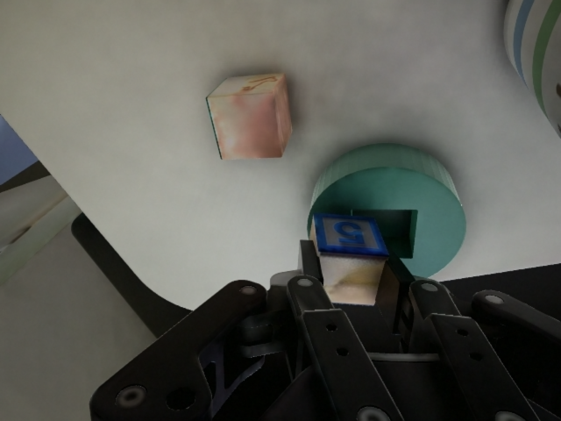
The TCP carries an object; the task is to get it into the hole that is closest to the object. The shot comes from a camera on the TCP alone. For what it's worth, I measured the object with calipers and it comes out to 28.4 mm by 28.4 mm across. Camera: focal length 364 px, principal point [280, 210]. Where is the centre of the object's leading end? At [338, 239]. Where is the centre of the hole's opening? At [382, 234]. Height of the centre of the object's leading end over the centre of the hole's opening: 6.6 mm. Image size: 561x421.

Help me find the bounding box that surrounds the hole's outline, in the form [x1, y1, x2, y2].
[351, 209, 418, 258]
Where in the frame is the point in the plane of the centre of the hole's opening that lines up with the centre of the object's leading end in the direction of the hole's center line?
[339, 231]
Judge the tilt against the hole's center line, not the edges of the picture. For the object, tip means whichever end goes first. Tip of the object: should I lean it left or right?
Right.
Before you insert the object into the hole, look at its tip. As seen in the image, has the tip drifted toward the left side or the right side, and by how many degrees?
The left side, 11 degrees
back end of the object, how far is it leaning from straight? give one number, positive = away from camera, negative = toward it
-4°
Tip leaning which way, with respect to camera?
Away from the camera.
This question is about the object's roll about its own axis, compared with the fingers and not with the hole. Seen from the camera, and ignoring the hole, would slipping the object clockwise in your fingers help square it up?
No
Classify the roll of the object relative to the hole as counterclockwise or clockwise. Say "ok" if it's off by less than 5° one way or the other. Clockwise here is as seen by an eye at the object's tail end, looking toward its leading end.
clockwise
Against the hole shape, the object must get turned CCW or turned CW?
CCW
